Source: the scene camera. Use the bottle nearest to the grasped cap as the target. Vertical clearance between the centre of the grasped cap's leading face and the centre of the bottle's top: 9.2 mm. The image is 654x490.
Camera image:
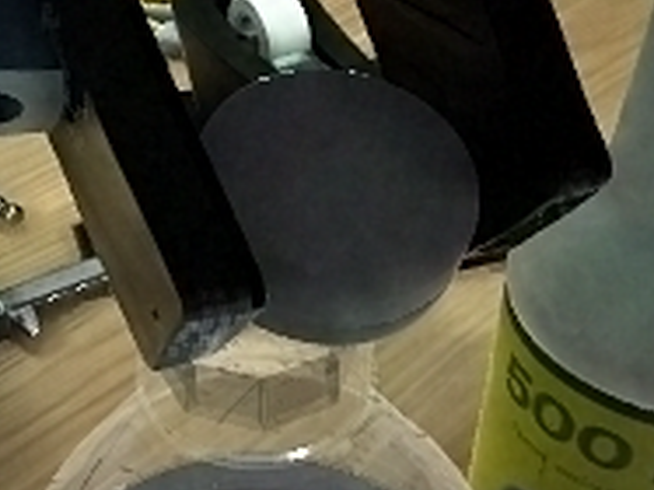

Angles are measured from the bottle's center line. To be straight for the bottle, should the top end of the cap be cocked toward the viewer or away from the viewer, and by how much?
Away from the viewer, 18°
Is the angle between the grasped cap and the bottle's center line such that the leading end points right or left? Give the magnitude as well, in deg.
9° left
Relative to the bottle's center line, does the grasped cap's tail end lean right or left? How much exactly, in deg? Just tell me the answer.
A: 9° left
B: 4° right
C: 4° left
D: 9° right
D
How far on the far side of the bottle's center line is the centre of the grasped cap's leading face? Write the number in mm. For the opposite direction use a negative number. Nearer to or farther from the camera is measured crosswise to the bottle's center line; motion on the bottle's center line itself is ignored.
2
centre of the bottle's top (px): [254, 313]
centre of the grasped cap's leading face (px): [319, 228]
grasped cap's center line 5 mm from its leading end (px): [329, 197]
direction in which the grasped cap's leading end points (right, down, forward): [-0.04, 0.53, 0.85]
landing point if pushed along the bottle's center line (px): [316, 300]
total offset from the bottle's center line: 7 mm
